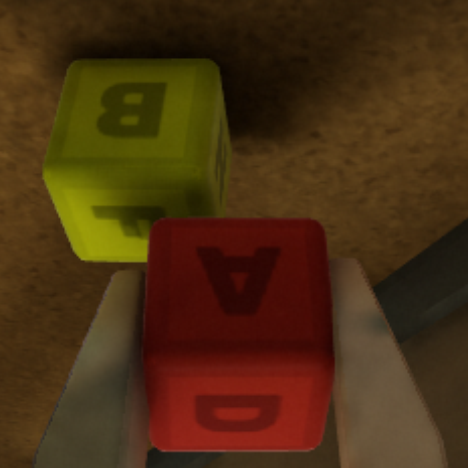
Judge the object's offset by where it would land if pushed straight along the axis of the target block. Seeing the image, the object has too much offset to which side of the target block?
The right

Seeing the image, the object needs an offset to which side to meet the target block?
The left

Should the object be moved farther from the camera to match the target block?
Yes

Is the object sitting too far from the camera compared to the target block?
No

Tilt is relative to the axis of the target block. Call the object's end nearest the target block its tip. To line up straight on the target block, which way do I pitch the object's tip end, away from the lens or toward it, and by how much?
Toward the lens, 6°

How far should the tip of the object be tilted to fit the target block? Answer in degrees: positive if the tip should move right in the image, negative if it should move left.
+5°

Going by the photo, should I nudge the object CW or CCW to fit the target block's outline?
Nudge it 7° CCW.

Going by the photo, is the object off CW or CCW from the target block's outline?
It's off 7° CW.

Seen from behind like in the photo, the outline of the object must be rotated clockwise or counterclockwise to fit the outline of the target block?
counterclockwise
